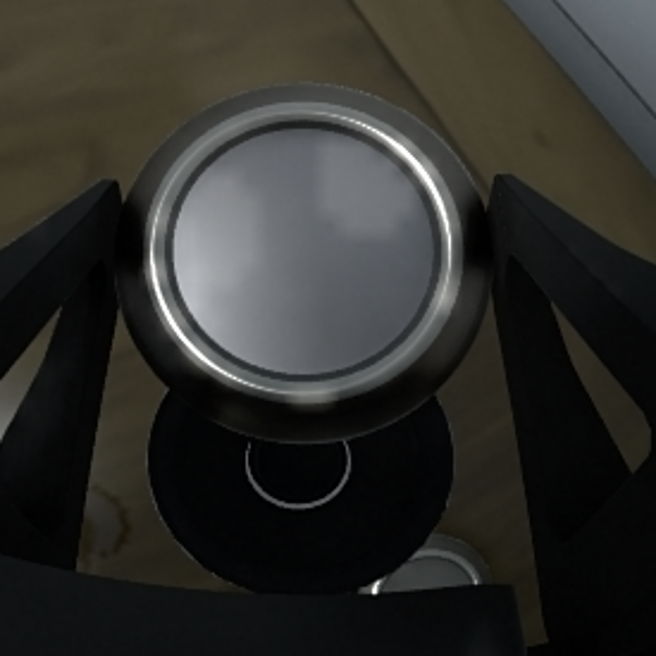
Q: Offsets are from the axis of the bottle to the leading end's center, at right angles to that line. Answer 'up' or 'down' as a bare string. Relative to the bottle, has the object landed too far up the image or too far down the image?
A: up
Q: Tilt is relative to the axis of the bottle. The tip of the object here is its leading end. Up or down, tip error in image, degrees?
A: Up 6°
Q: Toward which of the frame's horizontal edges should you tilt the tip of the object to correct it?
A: Toward the bottom edge
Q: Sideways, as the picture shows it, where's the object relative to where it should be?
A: Too far left
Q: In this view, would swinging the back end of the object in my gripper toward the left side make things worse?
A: Yes
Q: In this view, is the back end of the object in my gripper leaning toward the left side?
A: Yes
